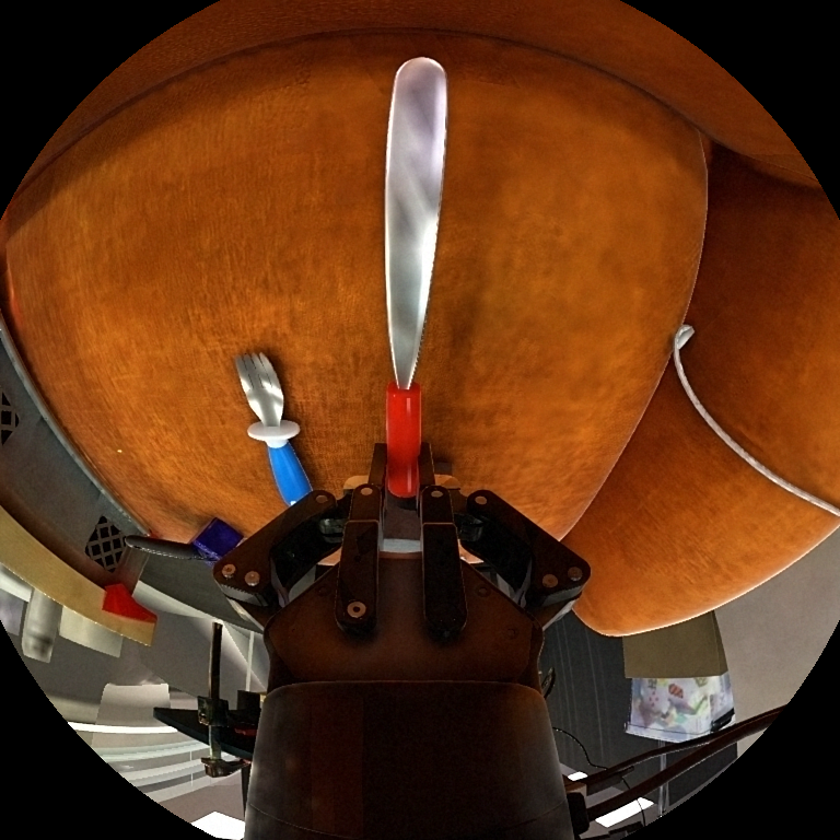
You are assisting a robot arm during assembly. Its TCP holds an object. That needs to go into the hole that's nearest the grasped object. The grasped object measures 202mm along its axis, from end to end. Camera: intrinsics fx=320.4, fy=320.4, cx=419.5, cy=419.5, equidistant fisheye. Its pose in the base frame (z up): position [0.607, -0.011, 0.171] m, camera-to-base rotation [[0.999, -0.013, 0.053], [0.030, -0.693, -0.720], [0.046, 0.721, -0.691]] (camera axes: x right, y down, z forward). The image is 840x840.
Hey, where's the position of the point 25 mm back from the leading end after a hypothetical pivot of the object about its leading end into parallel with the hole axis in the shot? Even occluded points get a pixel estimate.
(403, 469)
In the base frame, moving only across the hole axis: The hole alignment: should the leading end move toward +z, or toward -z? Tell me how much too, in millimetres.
4.5 mm +z
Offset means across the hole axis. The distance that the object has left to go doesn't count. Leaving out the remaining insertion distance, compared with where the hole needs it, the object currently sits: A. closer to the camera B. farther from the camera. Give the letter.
B
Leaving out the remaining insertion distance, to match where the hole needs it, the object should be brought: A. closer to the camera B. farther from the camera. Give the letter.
A
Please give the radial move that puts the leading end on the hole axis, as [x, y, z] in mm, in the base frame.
[4.4, 0.0, 4.5]
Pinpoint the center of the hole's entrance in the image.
(411, 501)
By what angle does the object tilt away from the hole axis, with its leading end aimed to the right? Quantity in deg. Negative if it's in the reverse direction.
-1
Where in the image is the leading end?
(403, 493)
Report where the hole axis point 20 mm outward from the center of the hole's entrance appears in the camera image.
(411, 483)
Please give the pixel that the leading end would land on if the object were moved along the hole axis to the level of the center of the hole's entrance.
(404, 495)
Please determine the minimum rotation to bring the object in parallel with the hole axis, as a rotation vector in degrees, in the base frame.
[2, 0, 1]
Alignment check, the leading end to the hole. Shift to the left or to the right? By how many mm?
4.5 mm right
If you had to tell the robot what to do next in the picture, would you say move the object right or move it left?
I'd say move it right.
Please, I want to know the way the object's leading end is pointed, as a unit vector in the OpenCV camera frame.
[-0.04, 0.72, 0.69]
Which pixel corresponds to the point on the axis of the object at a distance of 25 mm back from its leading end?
(404, 468)
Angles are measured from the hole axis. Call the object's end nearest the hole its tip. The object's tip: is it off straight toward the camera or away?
Toward, by 2°.
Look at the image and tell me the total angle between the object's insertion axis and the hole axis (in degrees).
2
